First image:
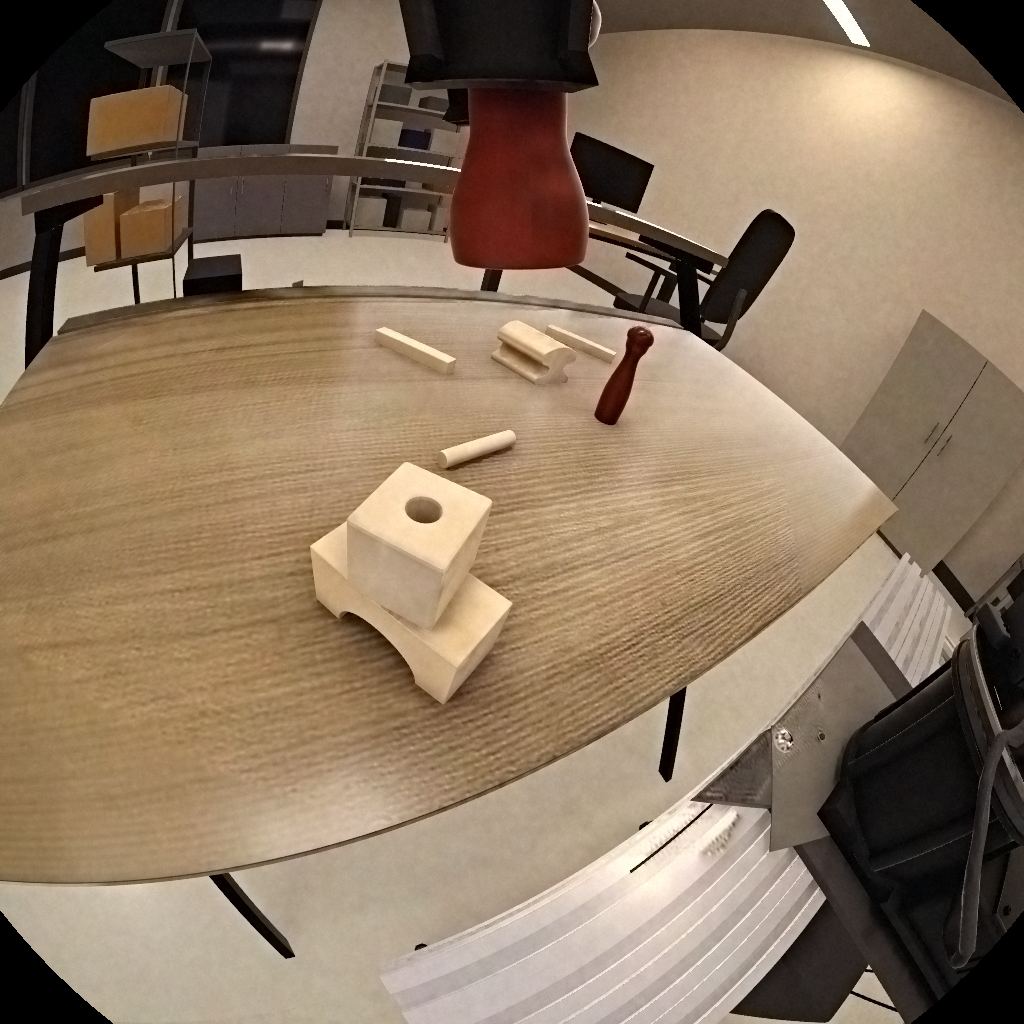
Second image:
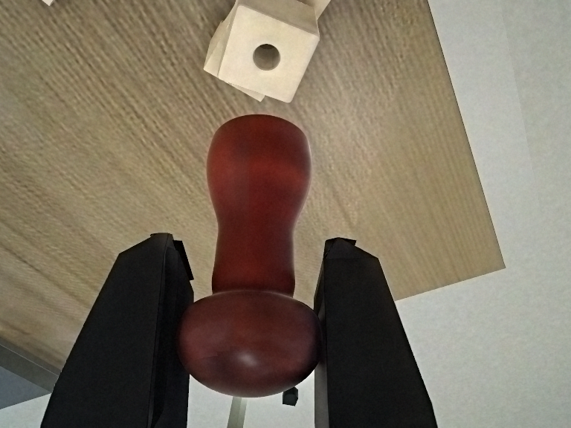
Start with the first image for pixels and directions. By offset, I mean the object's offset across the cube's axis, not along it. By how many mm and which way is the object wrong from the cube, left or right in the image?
7.9 mm right

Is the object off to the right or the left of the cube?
It's off to the right.

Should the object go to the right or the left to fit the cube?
It should go to the left.

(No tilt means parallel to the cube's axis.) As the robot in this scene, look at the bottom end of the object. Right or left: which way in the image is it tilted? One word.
right

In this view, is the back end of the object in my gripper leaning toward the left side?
Yes
